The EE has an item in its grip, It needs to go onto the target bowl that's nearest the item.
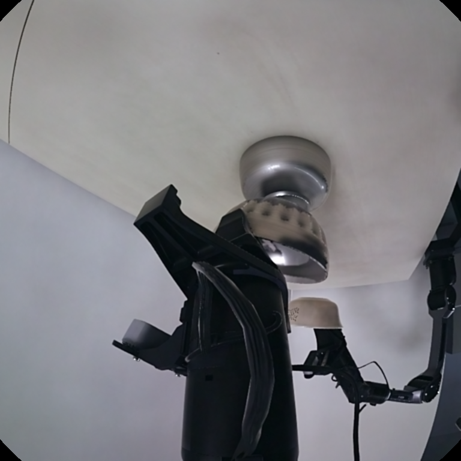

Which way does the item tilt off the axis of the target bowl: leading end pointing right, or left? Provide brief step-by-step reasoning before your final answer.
Leading end at (281, 213)
50 mm back along its center line: (270, 250)
If it were straight, that would be at (280, 251)
The difference has a component of 10.1 px left
At about 0.88 px/mm, that's 10.1 / 0.88 = 11.5 mm
Its rear end leans asin(11.5 / 50) = 13° that way, so its leading end points right
Answer: Right
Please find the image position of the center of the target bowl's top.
(285, 208)
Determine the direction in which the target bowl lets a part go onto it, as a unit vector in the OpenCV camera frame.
[0.12, -0.91, 0.40]
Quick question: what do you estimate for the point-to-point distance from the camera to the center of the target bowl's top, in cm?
28.9 cm
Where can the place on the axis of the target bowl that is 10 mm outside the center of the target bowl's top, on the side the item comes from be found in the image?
(285, 215)
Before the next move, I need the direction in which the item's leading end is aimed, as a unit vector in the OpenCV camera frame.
[0.35, -0.87, 0.36]
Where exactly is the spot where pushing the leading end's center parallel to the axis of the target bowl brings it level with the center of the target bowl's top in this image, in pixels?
(281, 201)
